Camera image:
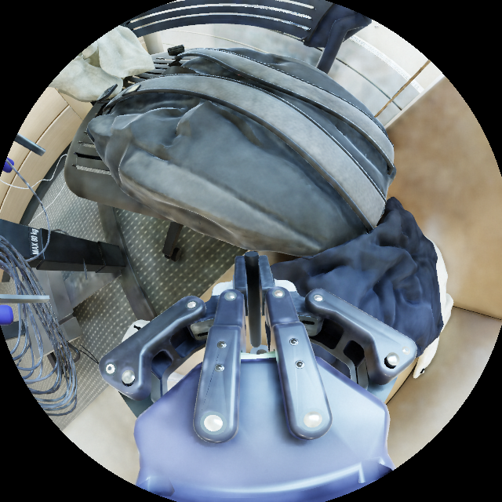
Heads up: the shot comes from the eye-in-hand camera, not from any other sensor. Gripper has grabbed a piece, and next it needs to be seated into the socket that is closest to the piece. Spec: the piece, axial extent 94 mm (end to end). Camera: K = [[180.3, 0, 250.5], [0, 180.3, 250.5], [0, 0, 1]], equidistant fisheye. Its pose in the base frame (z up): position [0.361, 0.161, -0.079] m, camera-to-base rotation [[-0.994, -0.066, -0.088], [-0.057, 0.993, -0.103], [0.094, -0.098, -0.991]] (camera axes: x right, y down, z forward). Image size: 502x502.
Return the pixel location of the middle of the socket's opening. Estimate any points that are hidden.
(262, 353)

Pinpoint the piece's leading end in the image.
(255, 344)

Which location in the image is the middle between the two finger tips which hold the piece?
(252, 266)

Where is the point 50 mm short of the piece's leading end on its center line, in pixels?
(254, 305)

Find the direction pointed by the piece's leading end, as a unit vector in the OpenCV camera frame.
[0.05, 0.92, 0.39]

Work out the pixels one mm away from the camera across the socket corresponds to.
0.7

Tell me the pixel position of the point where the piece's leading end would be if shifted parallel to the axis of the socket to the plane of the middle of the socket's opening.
(253, 354)

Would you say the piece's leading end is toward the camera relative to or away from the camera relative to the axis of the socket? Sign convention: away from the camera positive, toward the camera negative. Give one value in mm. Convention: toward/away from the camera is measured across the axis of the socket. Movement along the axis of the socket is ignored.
-4

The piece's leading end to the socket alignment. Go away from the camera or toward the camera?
away

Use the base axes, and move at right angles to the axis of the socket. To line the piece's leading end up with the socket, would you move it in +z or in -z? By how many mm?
-z, 2 mm

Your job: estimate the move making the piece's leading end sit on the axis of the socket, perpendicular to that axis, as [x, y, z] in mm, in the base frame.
[-8.5, -0.8, -1.5]

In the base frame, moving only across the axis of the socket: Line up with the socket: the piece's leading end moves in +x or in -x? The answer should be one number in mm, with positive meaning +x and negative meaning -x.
-9

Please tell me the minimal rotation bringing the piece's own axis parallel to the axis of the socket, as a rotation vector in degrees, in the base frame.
[1, -4, -7]

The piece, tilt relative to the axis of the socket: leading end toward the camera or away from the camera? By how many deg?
away, 3°

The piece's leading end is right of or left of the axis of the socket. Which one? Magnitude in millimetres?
left, 8 mm

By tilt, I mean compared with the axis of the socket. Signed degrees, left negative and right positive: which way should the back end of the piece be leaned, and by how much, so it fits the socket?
+8°

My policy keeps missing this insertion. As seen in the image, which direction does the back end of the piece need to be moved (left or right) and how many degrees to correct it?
Right, 8 degrees

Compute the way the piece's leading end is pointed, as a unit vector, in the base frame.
[-0.14, 0.87, -0.47]
